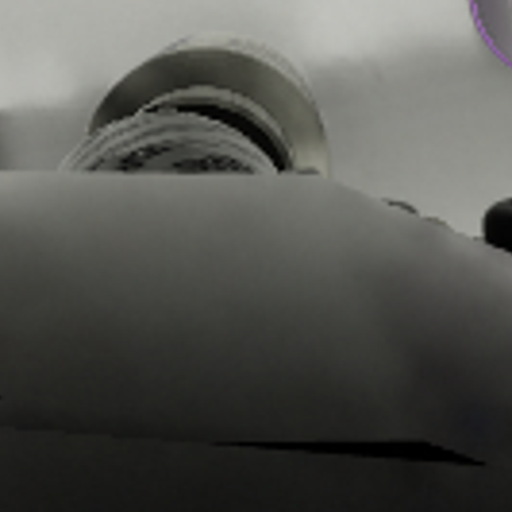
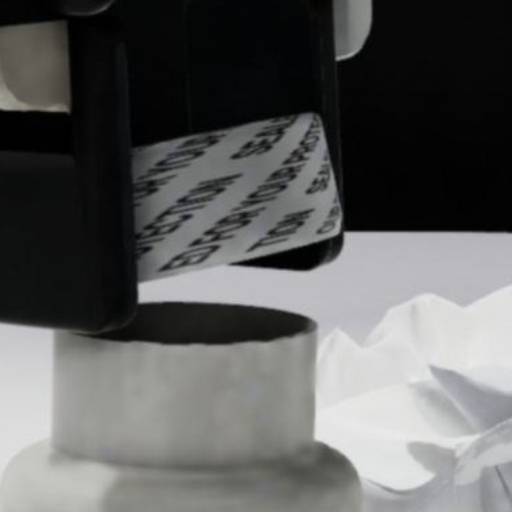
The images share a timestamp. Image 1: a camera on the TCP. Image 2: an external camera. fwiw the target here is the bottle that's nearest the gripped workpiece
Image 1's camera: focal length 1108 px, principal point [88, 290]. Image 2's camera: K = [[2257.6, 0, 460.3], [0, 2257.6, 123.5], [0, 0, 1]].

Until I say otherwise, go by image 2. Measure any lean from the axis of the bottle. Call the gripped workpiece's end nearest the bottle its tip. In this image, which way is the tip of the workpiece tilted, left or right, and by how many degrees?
Right, 13.7 degrees

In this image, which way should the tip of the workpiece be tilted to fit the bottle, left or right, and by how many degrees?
Left, 13.7 degrees

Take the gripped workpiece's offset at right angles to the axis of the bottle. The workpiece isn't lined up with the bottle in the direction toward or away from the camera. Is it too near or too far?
Too far

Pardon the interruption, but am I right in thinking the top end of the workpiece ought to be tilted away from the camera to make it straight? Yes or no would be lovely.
No

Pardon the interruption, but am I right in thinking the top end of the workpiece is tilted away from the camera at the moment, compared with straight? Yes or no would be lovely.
Yes

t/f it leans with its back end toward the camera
false

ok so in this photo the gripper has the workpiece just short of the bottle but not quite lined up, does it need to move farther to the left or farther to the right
farther to the left

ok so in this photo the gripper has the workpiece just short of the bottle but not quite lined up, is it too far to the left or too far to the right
too far to the right
